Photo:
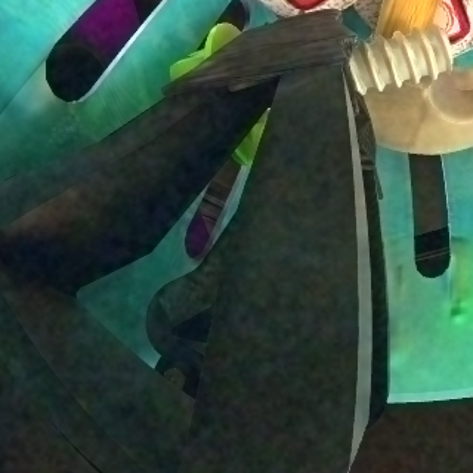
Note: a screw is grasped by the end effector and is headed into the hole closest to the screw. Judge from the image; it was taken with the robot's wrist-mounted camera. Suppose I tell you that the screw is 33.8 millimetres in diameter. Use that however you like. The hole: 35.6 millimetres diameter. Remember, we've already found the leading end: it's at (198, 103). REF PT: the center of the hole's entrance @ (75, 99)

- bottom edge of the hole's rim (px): (85, 154)
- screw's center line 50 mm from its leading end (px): (407, 57)
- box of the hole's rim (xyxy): [29, 43, 113, 155]
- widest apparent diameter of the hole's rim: 112 px
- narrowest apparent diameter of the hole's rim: 82 px
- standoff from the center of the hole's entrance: 44 mm
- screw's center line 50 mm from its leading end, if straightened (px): (411, 76)
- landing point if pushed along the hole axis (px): (79, 119)

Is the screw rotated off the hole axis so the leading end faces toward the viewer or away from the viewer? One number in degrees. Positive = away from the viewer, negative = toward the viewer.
-1
